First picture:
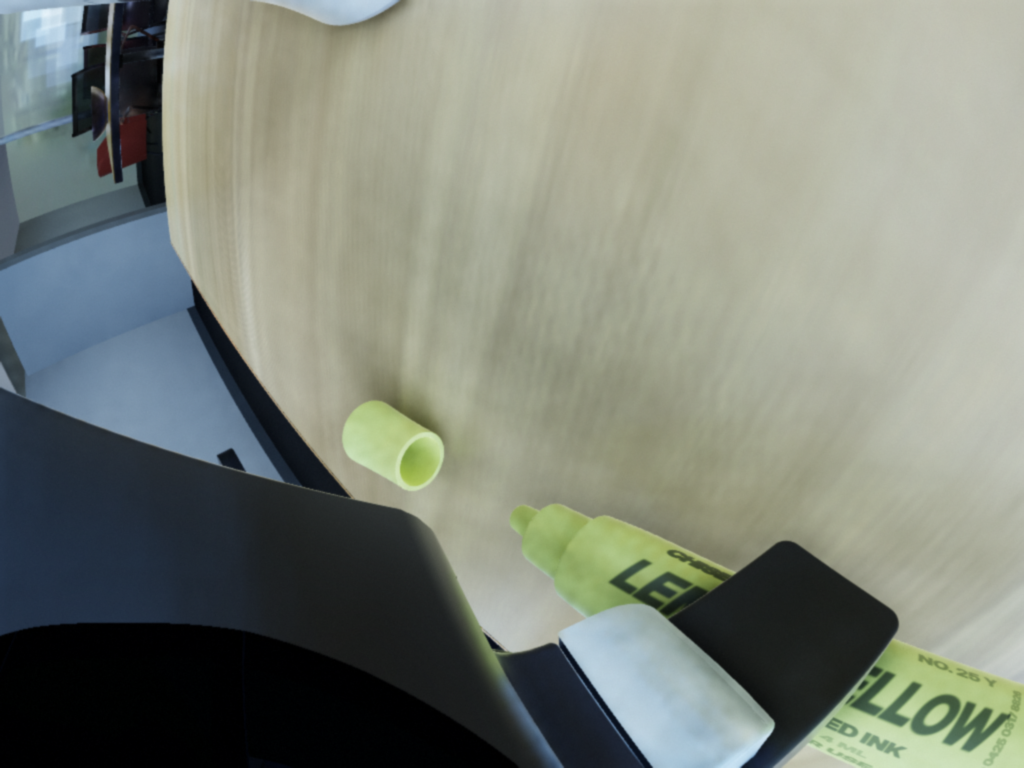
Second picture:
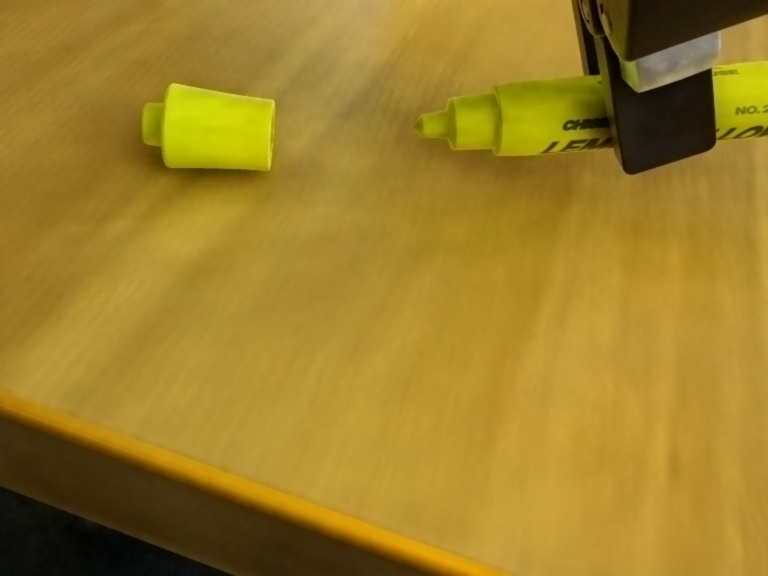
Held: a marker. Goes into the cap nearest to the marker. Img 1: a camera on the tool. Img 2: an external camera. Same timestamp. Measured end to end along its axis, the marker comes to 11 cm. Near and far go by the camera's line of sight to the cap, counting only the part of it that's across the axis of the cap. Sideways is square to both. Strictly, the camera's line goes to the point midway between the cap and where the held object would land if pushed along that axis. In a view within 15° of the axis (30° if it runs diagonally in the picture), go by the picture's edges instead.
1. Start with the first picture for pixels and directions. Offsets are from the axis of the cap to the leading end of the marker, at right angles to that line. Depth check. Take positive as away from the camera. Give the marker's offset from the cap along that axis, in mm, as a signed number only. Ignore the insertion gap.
-5
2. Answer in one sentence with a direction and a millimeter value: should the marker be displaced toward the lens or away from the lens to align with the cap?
It should be displaced 5 mm away from the lens.
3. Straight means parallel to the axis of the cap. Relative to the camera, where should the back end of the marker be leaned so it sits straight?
Away from the camera
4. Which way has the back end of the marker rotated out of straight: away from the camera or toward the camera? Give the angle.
Toward the camera, 9.2°
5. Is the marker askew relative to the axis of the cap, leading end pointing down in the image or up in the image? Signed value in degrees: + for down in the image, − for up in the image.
-3.7
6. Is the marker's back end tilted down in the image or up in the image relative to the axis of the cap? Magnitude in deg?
down, 3.7°
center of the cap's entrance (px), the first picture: [420, 462]
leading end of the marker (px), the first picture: [512, 512]
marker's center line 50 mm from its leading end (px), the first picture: [747, 645]
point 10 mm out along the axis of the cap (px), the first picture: [448, 477]
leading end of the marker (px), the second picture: [412, 127]
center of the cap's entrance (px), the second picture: [271, 135]
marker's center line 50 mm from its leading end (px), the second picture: [621, 110]
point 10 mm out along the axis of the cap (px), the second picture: [315, 139]
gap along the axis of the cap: 32 mm
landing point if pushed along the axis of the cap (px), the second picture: [273, 113]
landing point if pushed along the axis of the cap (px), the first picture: [407, 454]
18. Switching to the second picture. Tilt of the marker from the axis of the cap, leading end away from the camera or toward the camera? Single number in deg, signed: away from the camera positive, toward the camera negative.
0.5
